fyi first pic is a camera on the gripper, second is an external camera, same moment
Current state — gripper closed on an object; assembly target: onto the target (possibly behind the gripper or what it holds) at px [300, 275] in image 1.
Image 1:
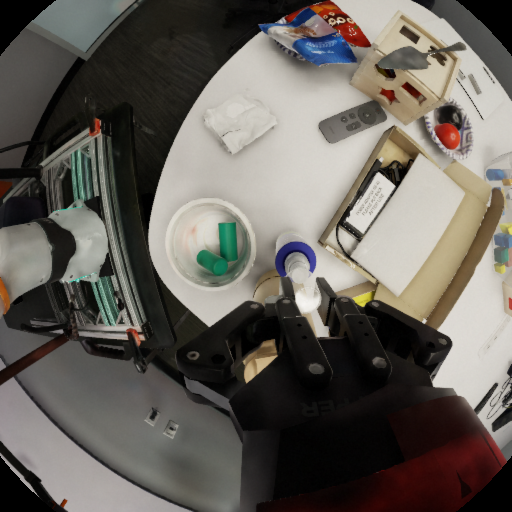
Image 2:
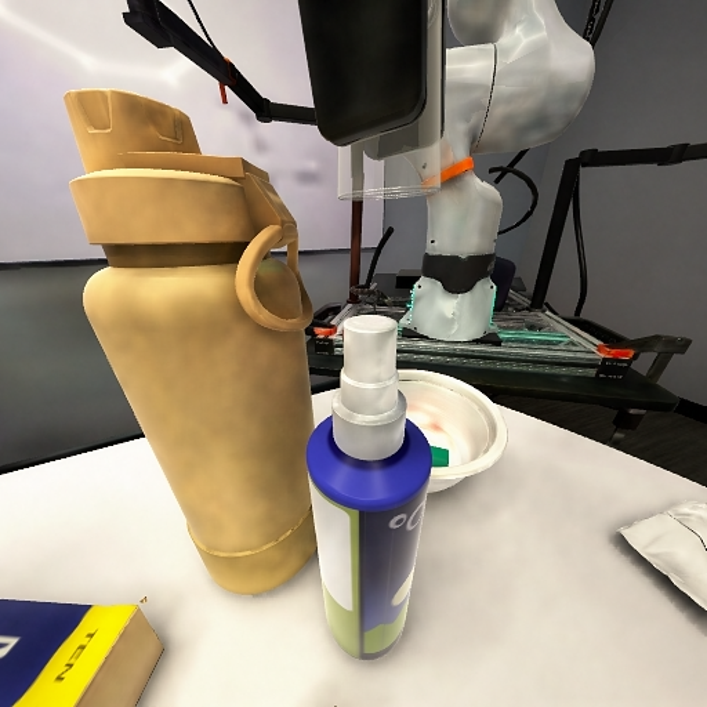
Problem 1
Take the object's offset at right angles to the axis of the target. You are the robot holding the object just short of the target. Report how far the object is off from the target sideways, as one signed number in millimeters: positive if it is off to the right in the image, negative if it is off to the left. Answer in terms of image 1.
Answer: -2.7 mm
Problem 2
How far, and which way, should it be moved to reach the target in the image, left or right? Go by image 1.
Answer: 2.7 mm right
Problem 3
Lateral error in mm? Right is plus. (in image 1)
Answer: -2.7 mm
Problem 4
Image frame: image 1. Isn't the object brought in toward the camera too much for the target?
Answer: Yes
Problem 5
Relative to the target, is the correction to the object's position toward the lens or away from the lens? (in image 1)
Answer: Away from the lens
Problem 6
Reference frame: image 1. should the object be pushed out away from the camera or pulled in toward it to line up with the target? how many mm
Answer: pushed out away from the camera, 4.3 mm
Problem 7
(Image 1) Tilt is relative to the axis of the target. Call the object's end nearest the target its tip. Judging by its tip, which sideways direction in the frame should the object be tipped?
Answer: Right
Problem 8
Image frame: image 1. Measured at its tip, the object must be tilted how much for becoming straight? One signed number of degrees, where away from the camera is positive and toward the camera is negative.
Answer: +2°
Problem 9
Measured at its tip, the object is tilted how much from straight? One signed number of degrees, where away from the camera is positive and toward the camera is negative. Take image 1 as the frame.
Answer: -2°
